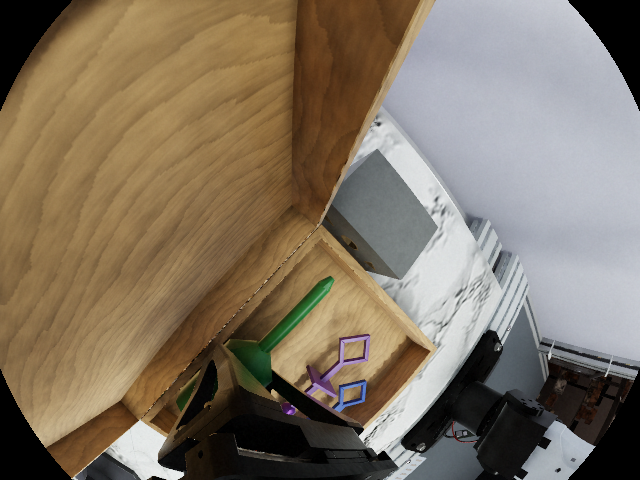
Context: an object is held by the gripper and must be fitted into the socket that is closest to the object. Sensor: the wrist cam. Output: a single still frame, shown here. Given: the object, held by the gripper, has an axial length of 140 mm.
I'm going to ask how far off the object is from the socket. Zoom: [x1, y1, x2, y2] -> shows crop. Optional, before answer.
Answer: [280, 230, 390, 340]
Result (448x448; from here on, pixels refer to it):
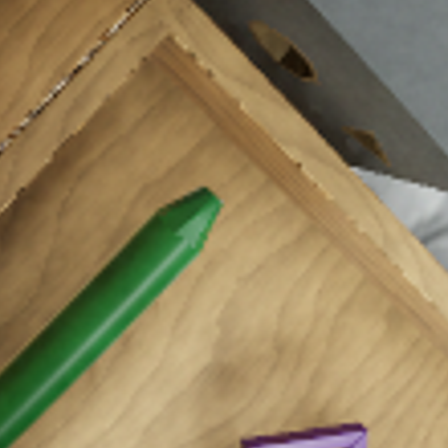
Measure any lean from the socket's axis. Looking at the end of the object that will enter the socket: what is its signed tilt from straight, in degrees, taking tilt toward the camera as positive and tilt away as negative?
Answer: 4.9°
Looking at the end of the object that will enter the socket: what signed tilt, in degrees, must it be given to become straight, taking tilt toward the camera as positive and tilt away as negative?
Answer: -4.9°
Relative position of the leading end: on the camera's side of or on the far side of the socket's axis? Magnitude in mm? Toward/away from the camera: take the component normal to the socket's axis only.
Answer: Can't tell exactly from this view: somewhere between 0.0 mm and 10.0 mm to the far side. A closer look or another angle would help.
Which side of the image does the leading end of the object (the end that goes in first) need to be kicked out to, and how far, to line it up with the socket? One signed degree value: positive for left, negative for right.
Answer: 1.7°
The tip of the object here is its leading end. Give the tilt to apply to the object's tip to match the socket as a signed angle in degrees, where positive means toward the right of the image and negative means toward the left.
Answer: -1.7°
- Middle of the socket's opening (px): (283, 52)
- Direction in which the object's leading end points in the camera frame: [0.69, -0.72, 0.11]
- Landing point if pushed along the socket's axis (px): (310, 82)
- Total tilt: 5.2°
